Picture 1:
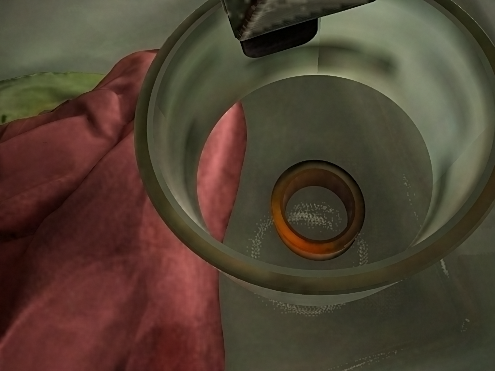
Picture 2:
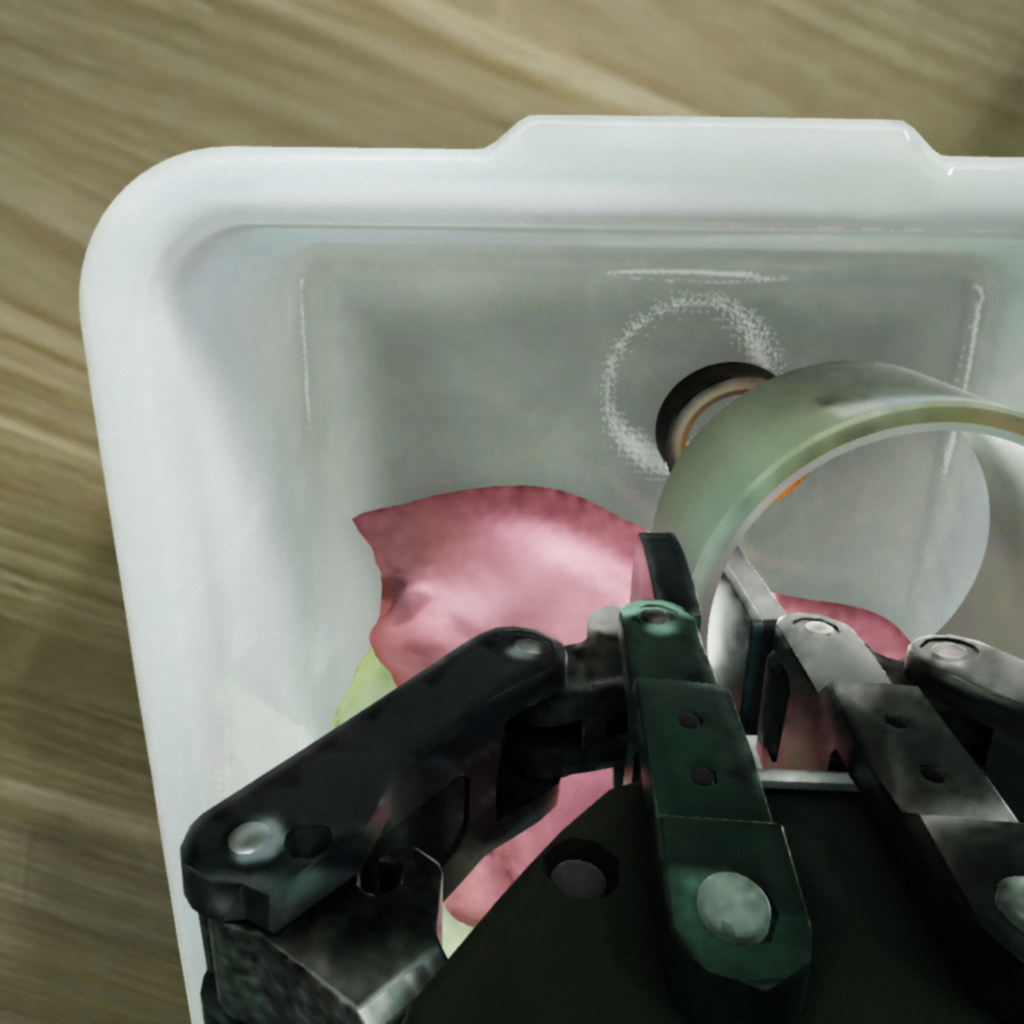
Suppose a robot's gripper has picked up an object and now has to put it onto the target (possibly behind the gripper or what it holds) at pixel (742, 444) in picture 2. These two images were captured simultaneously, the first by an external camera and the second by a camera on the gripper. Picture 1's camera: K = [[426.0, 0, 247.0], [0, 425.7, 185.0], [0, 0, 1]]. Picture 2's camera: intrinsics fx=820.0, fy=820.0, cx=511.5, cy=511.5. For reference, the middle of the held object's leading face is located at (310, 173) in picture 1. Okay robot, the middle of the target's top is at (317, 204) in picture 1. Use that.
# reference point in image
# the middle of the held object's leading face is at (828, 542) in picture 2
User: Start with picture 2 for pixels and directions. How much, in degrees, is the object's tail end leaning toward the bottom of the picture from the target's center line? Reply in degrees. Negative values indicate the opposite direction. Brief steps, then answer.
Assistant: Leading end at (828, 542)
30 mm back along its center line: (877, 596)
If it were straight, that would be at (877, 598)
The difference has a component of 1.6 px toward the top of the picture
At about 4.49 px/mm, that's 1.6 / 4.49 = 0.4 mm
Its tail end leans asin(0.4 / 30) = 1° that way, so its leading end points toward the bottom of the picture
Final answer: -1
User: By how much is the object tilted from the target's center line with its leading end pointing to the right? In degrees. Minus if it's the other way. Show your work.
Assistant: Leading end at (828, 542)
30 mm back along its center line: (877, 596)
If it were straight, that would be at (877, 598)
The difference has a component of 0.4 px to the left
At about 4.95 px/mm, that's 0.4 / 4.95 = 0.1 mm
Its tail end leans asin(0.1 / 30) = 0° that way
Final answer: 0
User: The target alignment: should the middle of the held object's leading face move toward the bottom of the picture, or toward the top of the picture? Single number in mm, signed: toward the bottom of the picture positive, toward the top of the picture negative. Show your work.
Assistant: Leading end at (828, 542), target at (742, 444)
Gap along the axis ≈ 65.5 mm
Pushed straight on, it lands at (758, 464)
Its miss has a component of 19.9 px toward the bottom of the picture
Scale that way ≈ 3.1 px/mm
Offset = 19.9 / 3.1 = 6.4 mm
Final answer: -6.4
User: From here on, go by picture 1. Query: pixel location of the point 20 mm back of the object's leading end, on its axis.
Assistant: (312, 149)
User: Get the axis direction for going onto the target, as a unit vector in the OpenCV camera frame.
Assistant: [0.13, 0.31, 0.94]
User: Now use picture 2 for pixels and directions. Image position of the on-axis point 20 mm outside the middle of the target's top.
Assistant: (758, 462)
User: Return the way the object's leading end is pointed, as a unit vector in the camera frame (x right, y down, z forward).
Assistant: [0.03, -0.33, 0.94]
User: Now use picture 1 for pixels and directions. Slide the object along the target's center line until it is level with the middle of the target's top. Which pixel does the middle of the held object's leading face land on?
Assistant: (309, 219)
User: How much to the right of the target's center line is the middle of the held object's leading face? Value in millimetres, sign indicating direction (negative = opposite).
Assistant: -4.5
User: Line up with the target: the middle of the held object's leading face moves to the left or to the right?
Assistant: Right
